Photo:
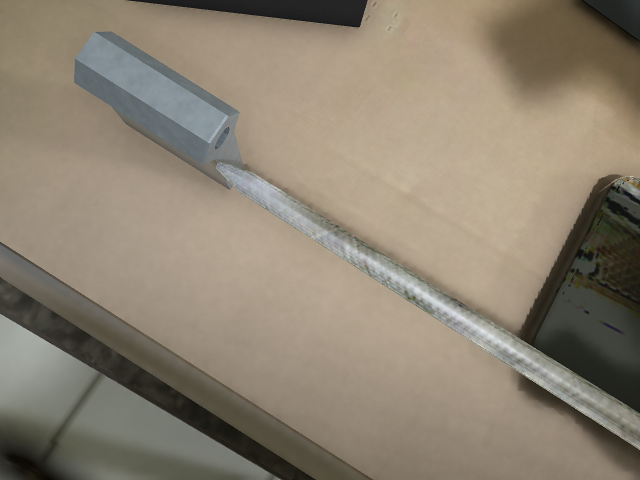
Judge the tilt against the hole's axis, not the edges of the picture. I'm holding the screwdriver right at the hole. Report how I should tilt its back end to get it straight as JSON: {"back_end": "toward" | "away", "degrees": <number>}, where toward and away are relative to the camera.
{"back_end": "away", "degrees": 19.1}

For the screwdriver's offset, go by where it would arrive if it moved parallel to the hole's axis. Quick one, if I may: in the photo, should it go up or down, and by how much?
Up, 5.8 mm

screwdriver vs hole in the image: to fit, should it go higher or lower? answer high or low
high
